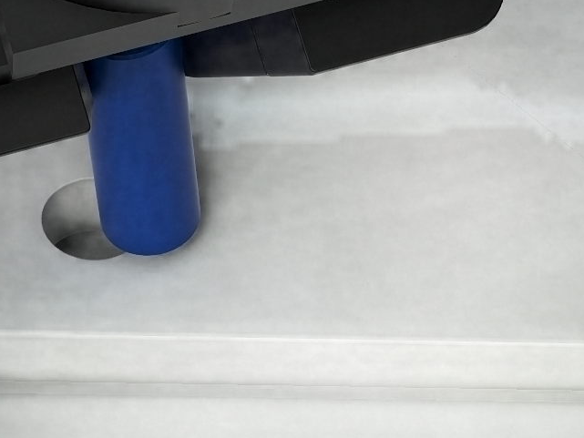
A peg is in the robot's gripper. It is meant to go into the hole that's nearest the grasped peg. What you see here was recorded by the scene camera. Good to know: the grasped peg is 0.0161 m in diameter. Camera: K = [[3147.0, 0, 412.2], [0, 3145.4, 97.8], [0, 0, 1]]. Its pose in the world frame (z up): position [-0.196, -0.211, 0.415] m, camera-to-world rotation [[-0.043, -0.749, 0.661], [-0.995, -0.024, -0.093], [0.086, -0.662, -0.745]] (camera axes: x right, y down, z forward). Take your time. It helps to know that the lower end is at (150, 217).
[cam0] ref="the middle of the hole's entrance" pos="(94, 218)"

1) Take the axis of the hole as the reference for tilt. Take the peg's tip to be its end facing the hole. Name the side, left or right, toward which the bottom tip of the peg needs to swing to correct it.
left
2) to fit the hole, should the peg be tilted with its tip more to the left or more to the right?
left
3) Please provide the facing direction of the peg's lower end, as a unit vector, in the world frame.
[0.03, -0.10, -0.99]
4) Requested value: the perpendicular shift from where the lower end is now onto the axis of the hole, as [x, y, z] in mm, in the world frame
[1.2, 8.9, 0.0]
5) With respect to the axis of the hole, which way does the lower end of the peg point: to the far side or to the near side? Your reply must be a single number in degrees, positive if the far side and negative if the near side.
2
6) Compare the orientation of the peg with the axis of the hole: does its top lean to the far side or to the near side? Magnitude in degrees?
near side, 2 deg
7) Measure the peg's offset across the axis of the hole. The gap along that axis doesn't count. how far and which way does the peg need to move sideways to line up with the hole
8.9 mm left
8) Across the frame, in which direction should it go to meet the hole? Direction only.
left
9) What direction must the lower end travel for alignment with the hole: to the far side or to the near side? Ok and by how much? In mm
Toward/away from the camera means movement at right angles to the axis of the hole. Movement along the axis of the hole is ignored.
far side, 1.1 mm
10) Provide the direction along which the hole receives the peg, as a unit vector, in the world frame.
[0.00, 0.00, -1.00]
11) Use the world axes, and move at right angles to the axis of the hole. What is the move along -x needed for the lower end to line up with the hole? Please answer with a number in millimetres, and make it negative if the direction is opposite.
-1.2
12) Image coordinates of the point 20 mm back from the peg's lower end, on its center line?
(140, 139)
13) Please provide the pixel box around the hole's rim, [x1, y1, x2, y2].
[42, 178, 146, 258]
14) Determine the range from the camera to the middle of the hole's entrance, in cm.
51.0 cm
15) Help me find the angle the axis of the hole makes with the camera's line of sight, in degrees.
39 deg
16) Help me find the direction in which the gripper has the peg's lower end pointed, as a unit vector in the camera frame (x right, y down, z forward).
[0.02, 0.64, 0.77]
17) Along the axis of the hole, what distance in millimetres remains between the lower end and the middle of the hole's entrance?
1.9 mm
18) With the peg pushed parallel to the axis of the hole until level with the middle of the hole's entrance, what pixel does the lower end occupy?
(150, 224)
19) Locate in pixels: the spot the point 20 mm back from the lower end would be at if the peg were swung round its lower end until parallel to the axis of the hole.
(153, 136)
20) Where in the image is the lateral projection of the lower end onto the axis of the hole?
(94, 210)
